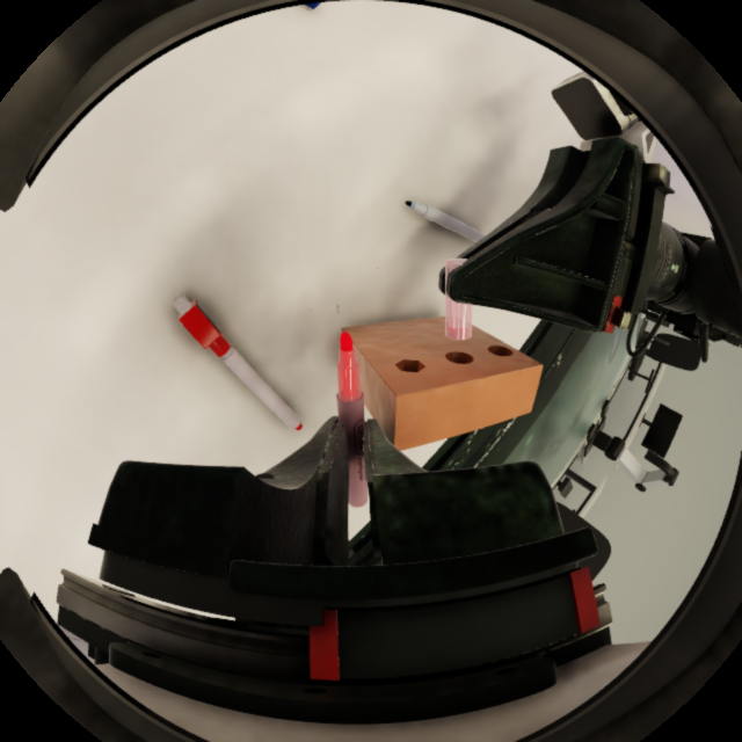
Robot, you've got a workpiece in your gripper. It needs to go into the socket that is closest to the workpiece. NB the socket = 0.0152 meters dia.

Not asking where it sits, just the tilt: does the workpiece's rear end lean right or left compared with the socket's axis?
left
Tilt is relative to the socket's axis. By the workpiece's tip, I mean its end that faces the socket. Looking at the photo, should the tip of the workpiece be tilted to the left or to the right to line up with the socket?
To the left.
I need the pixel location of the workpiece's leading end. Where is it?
[458, 335]
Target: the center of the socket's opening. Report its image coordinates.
[459, 357]
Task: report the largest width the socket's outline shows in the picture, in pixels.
29 px
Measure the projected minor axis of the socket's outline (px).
12 px
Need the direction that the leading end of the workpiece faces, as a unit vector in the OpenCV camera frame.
[0.09, 0.88, 0.46]
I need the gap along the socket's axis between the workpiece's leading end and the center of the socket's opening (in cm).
1.1 cm
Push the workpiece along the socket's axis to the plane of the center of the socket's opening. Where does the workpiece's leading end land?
[456, 354]
